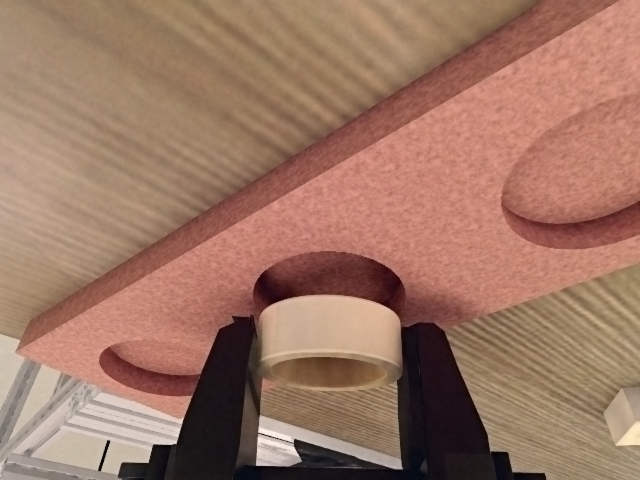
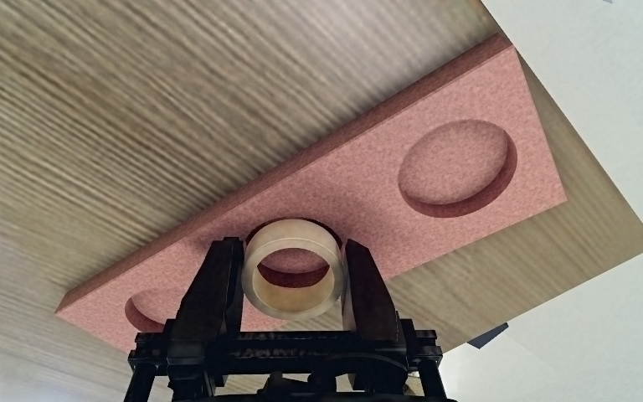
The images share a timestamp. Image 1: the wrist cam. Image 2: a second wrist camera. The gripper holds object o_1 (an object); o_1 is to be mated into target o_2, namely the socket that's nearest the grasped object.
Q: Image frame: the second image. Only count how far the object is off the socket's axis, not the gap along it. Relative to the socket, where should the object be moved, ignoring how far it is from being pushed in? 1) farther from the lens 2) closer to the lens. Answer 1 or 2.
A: 1
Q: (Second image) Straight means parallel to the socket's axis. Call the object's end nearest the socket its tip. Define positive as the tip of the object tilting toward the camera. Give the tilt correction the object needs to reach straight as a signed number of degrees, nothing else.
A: 11
